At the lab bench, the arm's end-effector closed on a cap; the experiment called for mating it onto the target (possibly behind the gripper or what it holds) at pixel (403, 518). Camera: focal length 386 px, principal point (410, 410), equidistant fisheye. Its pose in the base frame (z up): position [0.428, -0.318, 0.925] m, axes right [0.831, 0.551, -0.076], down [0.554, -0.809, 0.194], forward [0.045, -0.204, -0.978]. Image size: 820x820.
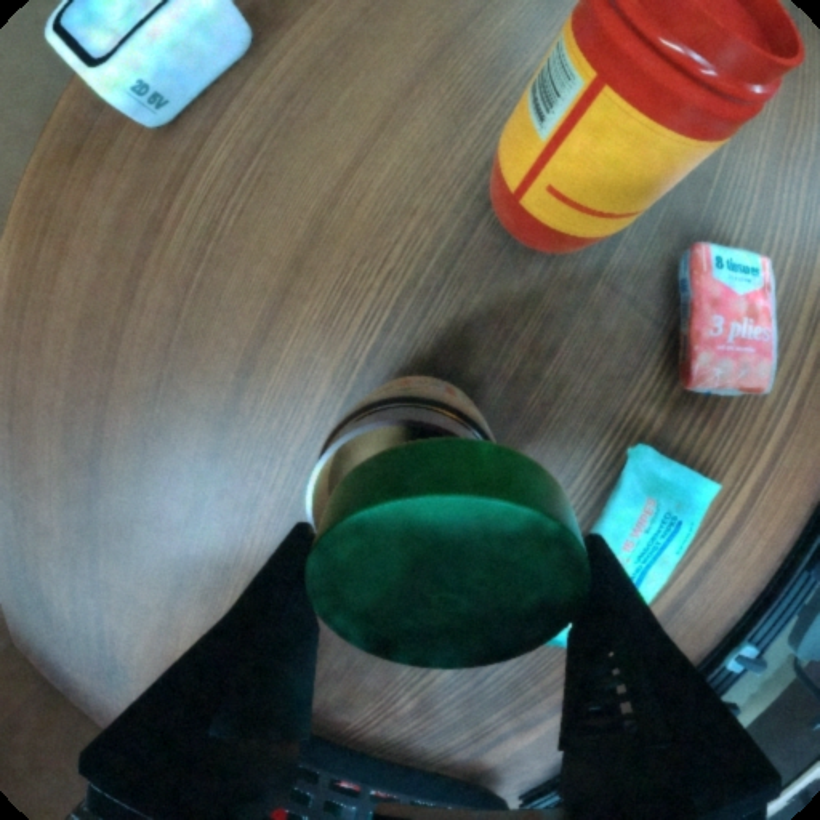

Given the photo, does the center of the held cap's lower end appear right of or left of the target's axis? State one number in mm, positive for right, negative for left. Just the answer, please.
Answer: 13.2
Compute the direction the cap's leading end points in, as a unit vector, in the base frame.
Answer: [-0.12, 0.21, -0.97]
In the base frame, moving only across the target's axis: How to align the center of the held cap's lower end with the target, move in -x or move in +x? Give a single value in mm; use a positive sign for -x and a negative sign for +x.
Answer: 12.2
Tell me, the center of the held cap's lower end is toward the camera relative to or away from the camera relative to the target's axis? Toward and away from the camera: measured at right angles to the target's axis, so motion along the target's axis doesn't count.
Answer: away
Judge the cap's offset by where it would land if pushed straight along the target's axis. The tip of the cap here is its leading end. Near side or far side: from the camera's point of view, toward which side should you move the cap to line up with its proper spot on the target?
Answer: Near side
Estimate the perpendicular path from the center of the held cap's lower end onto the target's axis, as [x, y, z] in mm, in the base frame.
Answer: [-12.2, -5.3, 0.0]
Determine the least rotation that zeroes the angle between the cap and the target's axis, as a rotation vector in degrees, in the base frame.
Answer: [-12, -7, 0]
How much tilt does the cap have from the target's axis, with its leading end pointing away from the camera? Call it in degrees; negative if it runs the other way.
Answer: -14
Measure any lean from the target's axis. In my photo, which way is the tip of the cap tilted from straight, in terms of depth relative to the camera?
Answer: Toward the camera
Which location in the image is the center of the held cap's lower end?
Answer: (448, 547)
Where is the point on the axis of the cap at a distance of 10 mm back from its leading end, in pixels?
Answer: (447, 575)
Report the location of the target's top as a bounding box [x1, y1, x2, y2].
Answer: [306, 420, 504, 596]
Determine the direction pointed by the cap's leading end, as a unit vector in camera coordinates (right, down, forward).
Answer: [0.09, -0.42, 0.90]
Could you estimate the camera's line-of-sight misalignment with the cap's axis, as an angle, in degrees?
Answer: 45
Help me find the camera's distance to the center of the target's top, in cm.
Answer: 11.4 cm
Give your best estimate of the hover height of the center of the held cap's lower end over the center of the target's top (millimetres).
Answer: 11.9
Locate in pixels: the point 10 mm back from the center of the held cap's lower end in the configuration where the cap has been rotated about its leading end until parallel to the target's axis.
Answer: (448, 568)
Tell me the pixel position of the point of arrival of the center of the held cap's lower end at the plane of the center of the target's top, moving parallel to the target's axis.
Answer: (447, 526)
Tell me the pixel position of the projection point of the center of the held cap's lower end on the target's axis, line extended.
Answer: (398, 538)
